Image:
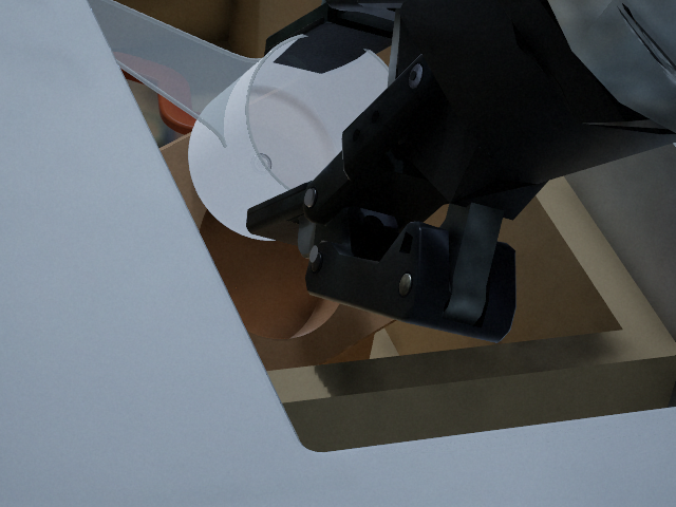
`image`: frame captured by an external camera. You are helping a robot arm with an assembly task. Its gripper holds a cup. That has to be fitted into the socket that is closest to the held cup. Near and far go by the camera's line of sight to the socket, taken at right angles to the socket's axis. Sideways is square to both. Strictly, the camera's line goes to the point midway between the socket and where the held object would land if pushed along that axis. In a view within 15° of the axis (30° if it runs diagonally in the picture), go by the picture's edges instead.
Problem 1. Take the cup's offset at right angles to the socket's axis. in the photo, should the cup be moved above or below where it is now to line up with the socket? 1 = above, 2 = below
2
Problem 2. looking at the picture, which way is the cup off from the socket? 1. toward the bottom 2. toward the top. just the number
2
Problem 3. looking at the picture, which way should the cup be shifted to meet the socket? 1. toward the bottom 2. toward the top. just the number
1
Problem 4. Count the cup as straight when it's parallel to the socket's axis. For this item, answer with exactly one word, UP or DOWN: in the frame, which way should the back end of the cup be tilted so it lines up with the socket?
DOWN
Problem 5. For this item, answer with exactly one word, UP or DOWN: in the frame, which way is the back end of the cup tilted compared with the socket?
UP
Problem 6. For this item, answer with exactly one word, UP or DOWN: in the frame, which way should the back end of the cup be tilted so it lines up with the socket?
DOWN
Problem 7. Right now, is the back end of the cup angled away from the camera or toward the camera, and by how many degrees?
Toward the camera, 3 degrees
